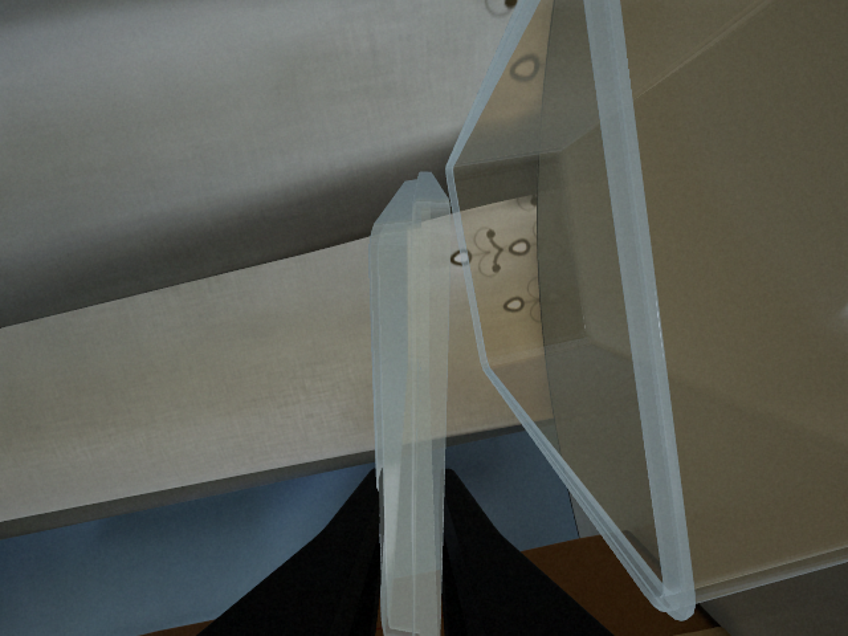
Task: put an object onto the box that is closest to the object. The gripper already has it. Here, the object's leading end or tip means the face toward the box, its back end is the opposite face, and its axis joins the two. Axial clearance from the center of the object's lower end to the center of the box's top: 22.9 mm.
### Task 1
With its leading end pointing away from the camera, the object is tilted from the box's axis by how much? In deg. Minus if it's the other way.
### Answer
-1
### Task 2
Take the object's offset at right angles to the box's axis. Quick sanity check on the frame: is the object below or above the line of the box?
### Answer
Below
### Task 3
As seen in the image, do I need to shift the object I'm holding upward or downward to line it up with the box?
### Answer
upward
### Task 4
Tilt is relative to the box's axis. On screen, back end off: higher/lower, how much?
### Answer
Higher, 12°
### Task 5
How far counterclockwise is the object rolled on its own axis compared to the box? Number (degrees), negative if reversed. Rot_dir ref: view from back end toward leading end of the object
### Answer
-12
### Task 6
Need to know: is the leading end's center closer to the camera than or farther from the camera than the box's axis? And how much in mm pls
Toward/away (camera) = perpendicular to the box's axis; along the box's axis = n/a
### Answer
26 mm farther
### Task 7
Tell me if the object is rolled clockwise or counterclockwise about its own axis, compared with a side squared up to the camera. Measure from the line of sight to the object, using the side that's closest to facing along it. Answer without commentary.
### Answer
Clockwise
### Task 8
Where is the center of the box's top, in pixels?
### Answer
(498, 277)
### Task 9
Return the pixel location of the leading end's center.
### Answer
(433, 330)
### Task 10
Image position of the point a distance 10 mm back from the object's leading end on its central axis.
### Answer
(407, 330)
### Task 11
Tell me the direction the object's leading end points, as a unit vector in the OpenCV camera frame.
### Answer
[1.00, 0.01, 0.01]
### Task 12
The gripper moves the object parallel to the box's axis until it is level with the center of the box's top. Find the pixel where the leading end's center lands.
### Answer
(492, 318)
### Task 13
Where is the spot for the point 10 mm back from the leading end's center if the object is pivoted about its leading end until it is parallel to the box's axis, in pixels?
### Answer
(407, 335)
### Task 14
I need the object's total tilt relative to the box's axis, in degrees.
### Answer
12
